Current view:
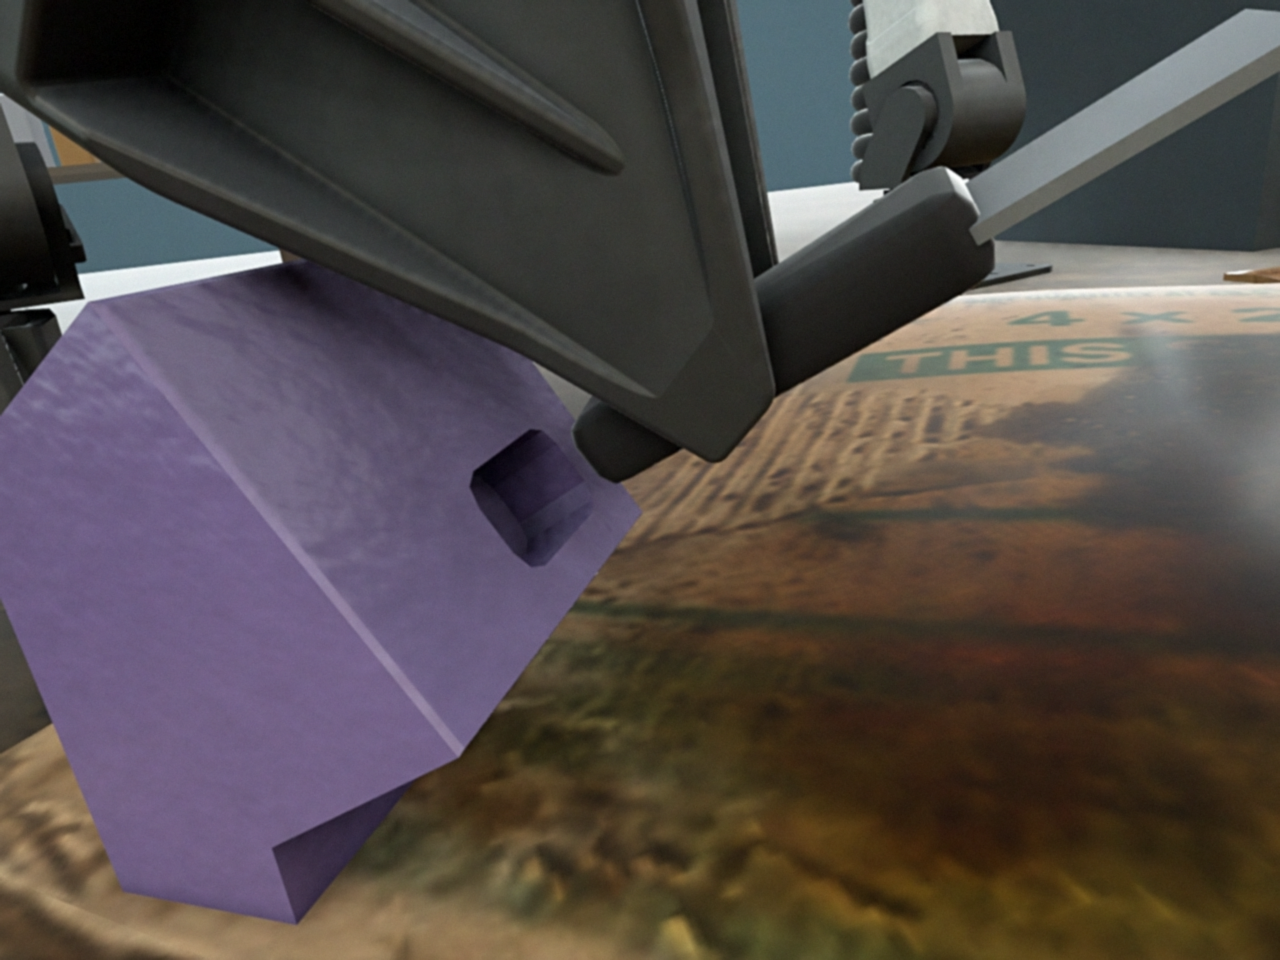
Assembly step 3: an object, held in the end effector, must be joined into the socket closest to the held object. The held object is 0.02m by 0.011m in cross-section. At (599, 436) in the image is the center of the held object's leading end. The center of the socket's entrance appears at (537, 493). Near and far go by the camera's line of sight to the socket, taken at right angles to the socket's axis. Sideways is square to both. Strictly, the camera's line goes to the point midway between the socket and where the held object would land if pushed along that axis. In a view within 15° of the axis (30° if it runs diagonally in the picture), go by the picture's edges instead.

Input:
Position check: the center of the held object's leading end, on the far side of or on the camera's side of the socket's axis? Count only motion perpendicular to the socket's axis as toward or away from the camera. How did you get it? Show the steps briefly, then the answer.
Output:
Leading end at (599, 436), socket at (537, 493)
Gap along the axis ≈ 8.4 mm
Pushed straight in, it lands at (557, 464)
Its miss has a component of 33.5 px away from the camera
Scale that way ≈ 3.82 px/mm
Offset = 33.5 / 3.82 = 8.8 mm
Answer: far side
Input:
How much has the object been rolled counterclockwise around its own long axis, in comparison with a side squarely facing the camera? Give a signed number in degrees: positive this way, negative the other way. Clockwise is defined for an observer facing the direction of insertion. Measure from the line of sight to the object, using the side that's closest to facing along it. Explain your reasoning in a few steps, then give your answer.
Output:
Across its leading end, its midline runs from (578, 409) to (619, 461)
Square to the camera, that would run from (581, 406) to (616, 465)
So it's rolled about 15° counterclockwise
Answer: 15
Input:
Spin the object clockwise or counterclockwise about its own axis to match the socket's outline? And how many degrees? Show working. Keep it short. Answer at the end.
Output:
Across its leading end, its midline runs from (578, 409) to (619, 461)
Matched to the socket, that would run from (580, 407) to (618, 463)
So it's rolled about 10° counterclockwise
Answer: clockwise, 10°
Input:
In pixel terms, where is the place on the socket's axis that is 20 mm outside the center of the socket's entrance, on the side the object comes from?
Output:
(645, 420)
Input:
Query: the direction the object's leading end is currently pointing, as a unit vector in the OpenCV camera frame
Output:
[-0.77, 0.43, 0.47]
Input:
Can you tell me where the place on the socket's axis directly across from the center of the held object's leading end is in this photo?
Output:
(580, 464)
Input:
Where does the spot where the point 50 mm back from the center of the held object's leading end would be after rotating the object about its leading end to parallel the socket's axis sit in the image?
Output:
(916, 220)
